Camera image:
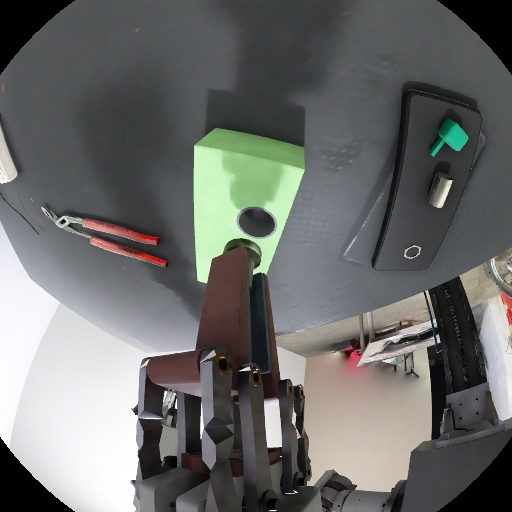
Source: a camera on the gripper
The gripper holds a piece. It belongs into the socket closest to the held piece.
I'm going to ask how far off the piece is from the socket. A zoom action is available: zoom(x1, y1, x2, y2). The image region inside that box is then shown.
zoom(200, 170, 310, 280)
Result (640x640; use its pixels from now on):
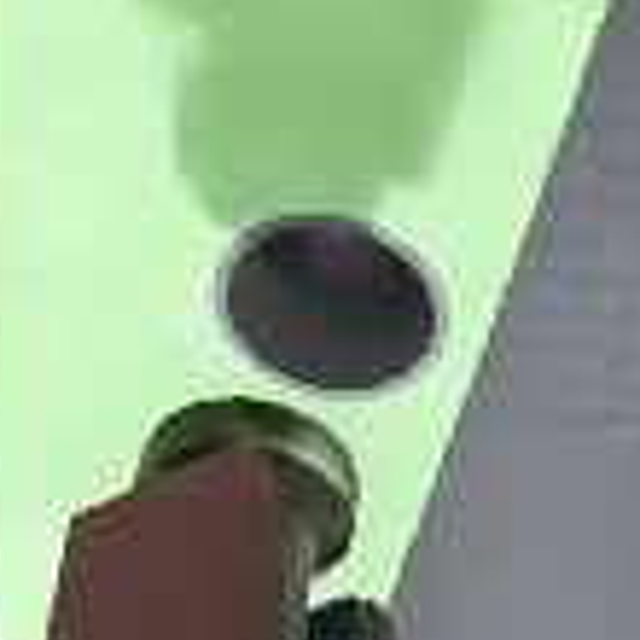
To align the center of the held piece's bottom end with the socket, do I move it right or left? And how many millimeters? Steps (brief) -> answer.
Leading end at (248, 477), socket at (329, 312)
Gap along the axis ≈ 27.8 mm
Pushed straight in, it lands at (297, 313)
Its miss has a component of 30.3 px left
Scale that way ≈ 8.13 px/mm
Offset = 30.3 / 8.13 = 3.7 mm
=> 3.7 mm right
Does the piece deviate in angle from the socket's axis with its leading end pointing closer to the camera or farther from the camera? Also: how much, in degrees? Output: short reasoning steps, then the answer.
If it were straight, the piece would be seen about 49° from end-on
It's seen about 48° from end-on
Its rear end leans 49 - 48 = 1° closer to the camera, so its leading end points farther from the camera
=> 1° farther
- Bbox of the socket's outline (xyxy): [224, 224, 437, 390]
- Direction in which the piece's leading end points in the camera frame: [0.08, -0.74, 0.67]
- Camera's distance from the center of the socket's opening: 15.5 cm
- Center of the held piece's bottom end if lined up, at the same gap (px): (284, 476)
